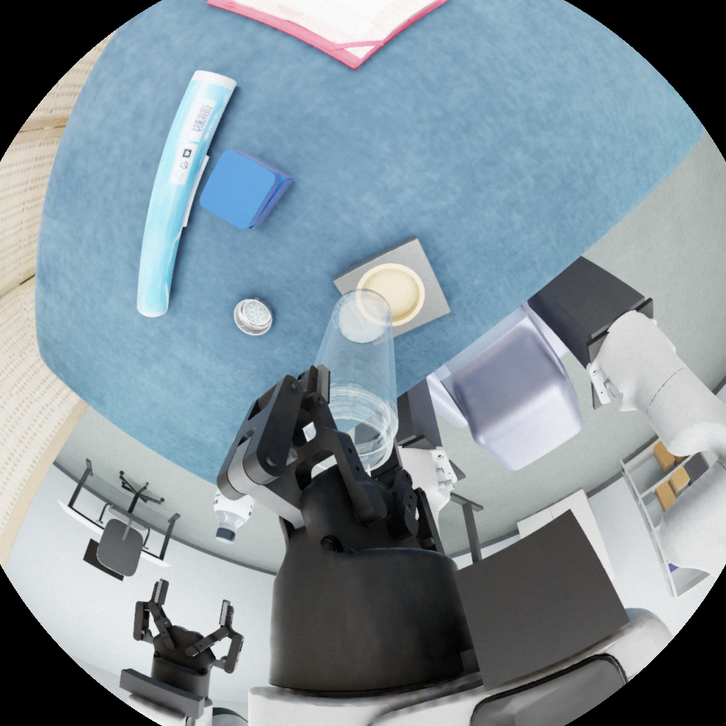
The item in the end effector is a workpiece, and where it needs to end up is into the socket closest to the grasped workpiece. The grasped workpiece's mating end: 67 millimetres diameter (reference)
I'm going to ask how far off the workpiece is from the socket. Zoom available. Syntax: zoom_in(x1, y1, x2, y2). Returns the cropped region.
zoom_in(230, 190, 520, 480)
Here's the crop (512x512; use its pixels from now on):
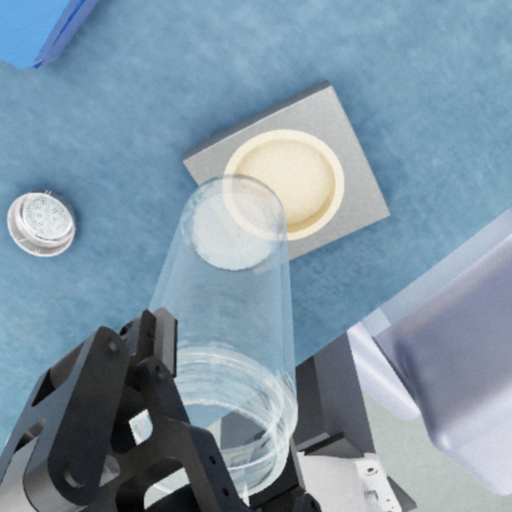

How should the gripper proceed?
Tilt the workpiece's back end 3° right and 2° away from the camera, pivoting on its leading end. Move the workpiece 33.7 mm right and 17.3 mm toward the camera. Then push it straight in.

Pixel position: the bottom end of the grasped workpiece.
(234, 220)

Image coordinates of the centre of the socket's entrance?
(283, 187)

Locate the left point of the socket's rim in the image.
(231, 192)

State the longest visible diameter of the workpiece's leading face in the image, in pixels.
102

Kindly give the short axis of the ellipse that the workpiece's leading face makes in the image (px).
91

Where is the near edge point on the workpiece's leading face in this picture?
(229, 173)

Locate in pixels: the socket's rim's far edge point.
(286, 233)

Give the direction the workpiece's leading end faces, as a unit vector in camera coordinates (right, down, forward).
[0.05, -0.57, 0.82]

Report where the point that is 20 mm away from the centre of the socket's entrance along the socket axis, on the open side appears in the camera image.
(286, 201)

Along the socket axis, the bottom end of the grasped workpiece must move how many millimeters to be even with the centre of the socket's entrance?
7.0 mm

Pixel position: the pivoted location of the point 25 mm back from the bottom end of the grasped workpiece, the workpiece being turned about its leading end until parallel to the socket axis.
(234, 239)
